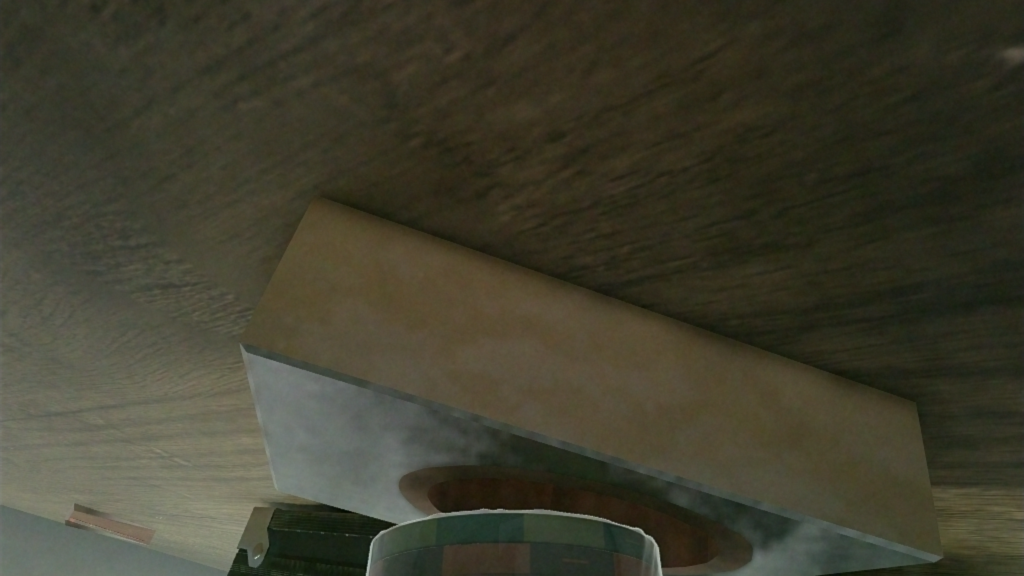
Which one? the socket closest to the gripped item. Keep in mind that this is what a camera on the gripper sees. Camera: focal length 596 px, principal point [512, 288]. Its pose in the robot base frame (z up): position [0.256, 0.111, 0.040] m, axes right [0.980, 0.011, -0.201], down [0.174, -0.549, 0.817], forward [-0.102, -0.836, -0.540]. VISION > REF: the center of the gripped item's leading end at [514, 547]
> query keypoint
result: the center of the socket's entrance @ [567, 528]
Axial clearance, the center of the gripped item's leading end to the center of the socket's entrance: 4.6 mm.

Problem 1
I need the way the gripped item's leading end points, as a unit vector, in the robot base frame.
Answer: [-0.19, -0.05, -0.98]

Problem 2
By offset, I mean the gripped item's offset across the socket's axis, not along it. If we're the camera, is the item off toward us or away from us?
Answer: toward us

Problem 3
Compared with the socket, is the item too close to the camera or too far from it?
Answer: Too close

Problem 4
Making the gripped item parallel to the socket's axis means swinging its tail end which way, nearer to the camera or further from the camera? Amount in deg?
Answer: Further, 2.9°

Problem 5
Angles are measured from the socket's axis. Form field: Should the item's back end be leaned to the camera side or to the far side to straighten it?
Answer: The back end should be leaned 2.9° to the far side.
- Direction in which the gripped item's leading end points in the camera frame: [0.01, -0.80, 0.59]

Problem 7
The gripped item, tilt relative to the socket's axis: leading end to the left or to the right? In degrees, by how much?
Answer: Left, 11.0°

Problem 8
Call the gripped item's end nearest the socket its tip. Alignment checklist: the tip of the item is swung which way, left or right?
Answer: left
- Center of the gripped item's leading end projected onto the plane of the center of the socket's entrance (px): [520, 514]

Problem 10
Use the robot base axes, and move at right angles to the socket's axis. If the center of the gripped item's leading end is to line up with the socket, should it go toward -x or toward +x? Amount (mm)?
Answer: +x, 7.3 mm

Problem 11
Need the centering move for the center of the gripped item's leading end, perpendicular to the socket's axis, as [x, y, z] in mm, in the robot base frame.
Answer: [7.3, -2.3, 0.0]
